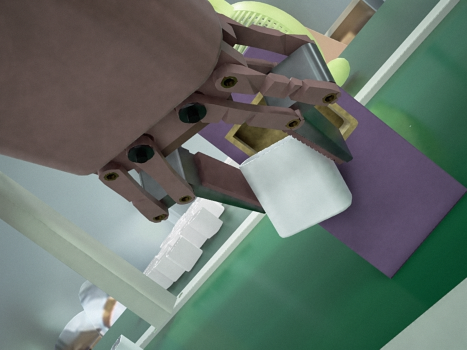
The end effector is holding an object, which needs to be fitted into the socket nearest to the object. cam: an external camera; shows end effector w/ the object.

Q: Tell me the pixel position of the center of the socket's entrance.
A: [292, 129]
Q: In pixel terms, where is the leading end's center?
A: [299, 175]
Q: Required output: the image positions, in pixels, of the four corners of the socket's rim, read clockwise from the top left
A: [284, 68], [352, 122], [299, 187], [232, 136]
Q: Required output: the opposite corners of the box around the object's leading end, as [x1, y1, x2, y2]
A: [252, 124, 348, 222]
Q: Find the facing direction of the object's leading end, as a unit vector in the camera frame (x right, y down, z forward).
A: [0.26, -0.24, 0.94]
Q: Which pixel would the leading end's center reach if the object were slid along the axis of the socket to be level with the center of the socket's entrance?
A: [297, 171]
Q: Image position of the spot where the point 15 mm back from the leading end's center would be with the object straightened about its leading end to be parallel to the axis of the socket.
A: [303, 180]
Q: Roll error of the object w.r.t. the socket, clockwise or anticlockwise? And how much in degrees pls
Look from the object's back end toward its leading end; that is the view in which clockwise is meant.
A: 22 degrees clockwise
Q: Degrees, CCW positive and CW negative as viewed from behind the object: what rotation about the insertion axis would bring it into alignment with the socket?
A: 22°
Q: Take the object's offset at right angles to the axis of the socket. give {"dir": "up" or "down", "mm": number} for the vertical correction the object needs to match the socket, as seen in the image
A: {"dir": "up", "mm": 24.7}
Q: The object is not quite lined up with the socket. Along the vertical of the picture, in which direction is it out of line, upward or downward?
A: Downward
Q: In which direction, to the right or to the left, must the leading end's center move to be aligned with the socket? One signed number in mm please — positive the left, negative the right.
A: 3.5
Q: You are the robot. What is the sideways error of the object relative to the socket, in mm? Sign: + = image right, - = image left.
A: +3.5 mm
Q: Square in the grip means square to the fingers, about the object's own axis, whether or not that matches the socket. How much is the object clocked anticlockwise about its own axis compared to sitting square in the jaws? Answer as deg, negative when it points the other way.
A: -6
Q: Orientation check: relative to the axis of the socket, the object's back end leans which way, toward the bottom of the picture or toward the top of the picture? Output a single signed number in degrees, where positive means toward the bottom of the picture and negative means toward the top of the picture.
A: 4
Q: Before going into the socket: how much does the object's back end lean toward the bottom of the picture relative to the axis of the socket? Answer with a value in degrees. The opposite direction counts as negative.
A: 4
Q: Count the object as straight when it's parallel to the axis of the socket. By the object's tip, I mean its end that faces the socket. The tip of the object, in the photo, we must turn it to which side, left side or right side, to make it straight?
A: left
